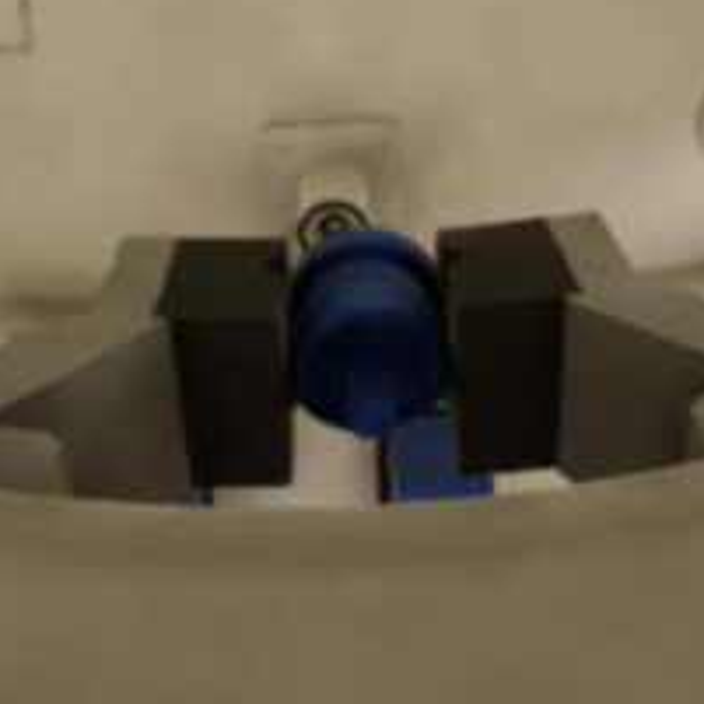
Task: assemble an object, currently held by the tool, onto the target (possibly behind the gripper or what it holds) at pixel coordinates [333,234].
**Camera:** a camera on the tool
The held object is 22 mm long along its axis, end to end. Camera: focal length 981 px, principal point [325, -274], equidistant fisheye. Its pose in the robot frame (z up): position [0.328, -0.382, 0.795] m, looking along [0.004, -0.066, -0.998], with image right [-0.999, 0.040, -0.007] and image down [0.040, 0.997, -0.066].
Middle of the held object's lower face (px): [364, 291]
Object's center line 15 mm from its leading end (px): [369, 375]
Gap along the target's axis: 20.2 mm
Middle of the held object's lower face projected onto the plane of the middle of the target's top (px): [359, 208]
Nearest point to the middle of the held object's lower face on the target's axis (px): [334, 320]
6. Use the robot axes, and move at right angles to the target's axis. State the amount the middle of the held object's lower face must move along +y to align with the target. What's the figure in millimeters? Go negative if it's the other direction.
3.3
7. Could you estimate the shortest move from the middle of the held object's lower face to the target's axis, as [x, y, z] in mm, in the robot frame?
[3.0, 3.3, 0.0]
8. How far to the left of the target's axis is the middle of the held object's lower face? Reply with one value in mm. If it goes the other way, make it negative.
-3.0
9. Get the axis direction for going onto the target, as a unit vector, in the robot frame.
[0.00, 0.00, -1.00]
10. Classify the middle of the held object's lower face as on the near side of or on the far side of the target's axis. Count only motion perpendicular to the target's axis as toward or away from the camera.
Near side
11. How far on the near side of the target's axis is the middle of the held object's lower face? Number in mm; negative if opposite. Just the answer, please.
3.3
